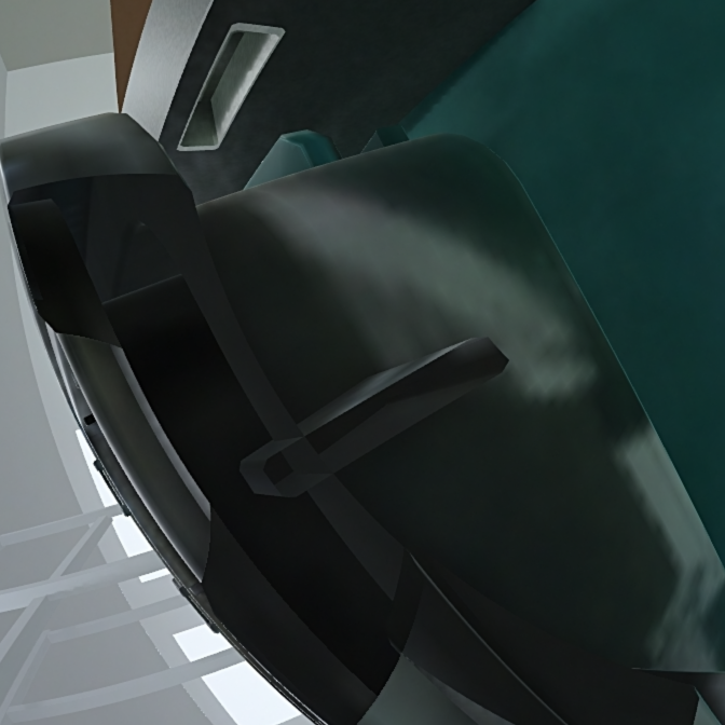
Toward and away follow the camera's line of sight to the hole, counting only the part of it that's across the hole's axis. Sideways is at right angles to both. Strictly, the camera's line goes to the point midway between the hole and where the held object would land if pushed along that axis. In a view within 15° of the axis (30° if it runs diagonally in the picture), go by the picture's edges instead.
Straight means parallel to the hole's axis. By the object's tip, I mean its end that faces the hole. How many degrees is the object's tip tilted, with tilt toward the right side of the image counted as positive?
-10°

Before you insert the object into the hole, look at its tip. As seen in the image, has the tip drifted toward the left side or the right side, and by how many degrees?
The left side, 10 degrees

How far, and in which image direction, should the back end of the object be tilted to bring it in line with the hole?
10° to the left

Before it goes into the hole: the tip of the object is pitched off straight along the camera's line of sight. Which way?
Toward the lens

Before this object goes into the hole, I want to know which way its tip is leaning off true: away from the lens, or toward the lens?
Toward the lens

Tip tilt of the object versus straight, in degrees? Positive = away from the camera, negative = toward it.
-6°

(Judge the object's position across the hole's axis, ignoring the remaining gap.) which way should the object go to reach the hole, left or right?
left

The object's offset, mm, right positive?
5.0 mm

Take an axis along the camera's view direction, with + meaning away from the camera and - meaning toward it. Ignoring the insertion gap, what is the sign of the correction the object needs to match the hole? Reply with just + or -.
-
